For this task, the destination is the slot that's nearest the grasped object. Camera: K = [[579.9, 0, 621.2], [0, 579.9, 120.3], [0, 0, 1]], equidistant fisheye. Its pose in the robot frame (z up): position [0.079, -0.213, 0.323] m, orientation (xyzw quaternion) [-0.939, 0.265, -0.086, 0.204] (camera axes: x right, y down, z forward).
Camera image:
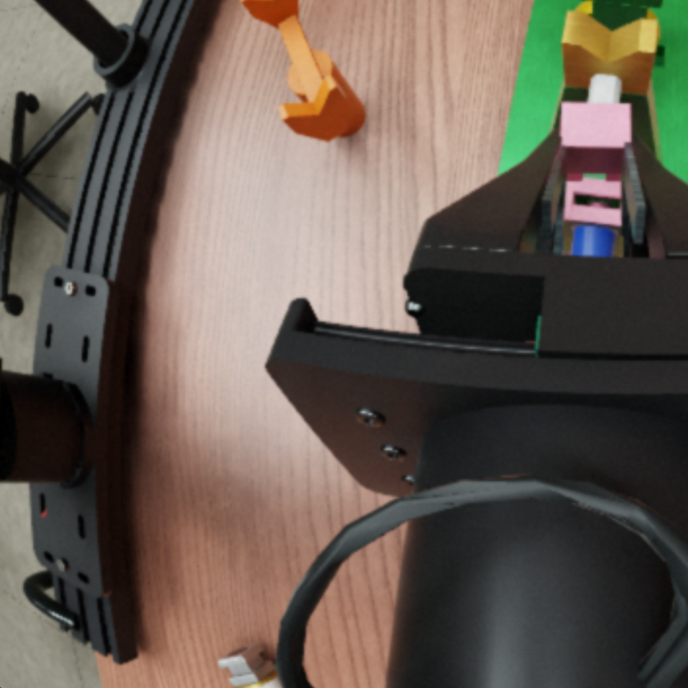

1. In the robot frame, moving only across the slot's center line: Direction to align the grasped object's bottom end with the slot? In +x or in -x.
+x
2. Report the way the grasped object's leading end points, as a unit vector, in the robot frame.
[0.00, 0.00, -1.00]
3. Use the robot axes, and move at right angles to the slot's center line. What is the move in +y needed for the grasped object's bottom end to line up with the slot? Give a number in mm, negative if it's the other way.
4.8
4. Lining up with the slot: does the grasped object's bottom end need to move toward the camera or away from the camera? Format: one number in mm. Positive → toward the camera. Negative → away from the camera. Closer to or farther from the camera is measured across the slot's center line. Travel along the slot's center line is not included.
-6.8
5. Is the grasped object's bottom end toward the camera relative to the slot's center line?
yes
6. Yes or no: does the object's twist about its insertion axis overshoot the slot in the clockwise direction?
No
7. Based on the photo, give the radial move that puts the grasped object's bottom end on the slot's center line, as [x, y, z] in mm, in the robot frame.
[5.1, 4.8, 0.0]
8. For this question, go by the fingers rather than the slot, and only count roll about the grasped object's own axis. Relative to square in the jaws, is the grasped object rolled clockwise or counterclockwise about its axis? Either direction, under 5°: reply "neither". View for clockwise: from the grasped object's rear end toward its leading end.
neither
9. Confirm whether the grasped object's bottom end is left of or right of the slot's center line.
left
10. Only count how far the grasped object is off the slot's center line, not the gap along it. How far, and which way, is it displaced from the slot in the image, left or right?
1.7 mm left
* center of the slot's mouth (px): (597, 200)
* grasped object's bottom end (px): (593, 178)
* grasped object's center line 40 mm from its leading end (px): (595, 131)
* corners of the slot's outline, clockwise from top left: (574, 192), (621, 197), (620, 209), (572, 204)
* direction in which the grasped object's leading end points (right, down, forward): [-0.06, 0.43, 0.90]
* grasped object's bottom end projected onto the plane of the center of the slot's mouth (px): (593, 215)
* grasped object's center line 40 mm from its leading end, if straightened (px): (595, 131)
